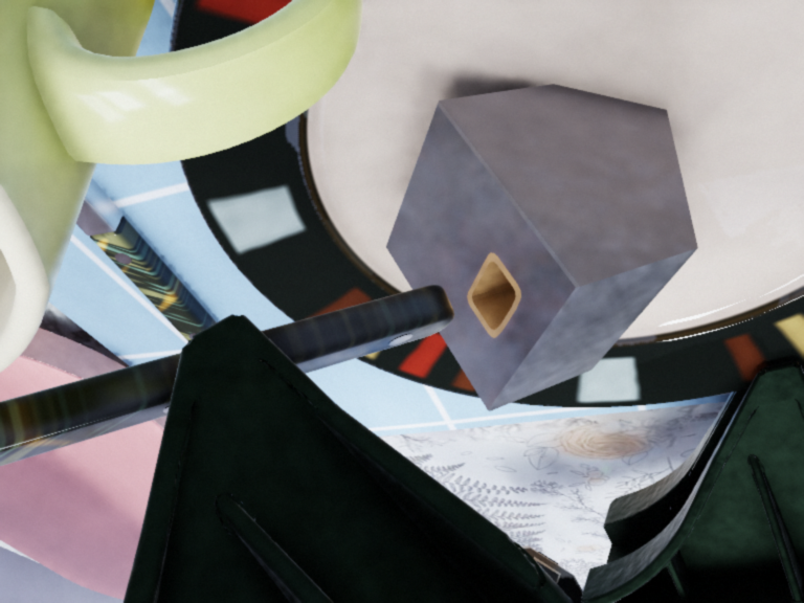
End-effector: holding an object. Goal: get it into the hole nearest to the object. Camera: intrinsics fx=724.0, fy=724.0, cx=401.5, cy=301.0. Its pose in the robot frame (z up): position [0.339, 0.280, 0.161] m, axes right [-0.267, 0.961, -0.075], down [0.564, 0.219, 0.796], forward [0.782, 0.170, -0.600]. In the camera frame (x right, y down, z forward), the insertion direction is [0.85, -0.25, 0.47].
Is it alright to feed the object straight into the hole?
Not yet. Swing the object's rear end 3° to the near side, pivoting on its leading end. Roll it 13° counterclockwise, as seen from its rear end. Move the object 1 mm toward the bottom of the picture and 5 mm to the near side. Then slide it straight in.

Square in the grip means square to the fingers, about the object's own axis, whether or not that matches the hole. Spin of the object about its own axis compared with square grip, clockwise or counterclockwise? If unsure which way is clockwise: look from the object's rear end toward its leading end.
clockwise

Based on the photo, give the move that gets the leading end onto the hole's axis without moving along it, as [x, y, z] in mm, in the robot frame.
[-3.6, 1.6, 2.5]

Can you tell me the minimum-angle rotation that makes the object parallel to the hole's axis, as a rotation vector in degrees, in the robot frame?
[-2, -1, -2]

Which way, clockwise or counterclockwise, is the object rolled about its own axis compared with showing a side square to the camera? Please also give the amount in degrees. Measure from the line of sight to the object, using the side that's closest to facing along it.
16° counterclockwise

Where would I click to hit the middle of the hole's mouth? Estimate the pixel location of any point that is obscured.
(493, 296)

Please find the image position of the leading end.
(445, 306)

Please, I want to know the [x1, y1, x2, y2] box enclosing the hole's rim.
[470, 257, 518, 334]

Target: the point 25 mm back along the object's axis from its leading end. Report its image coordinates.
(340, 336)

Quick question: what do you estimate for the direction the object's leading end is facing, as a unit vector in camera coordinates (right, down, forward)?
[0.88, -0.24, 0.41]

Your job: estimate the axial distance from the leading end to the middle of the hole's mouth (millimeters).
9

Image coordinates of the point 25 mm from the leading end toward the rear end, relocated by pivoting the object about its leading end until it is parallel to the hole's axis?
(344, 337)

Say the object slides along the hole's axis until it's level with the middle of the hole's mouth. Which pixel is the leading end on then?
(480, 295)
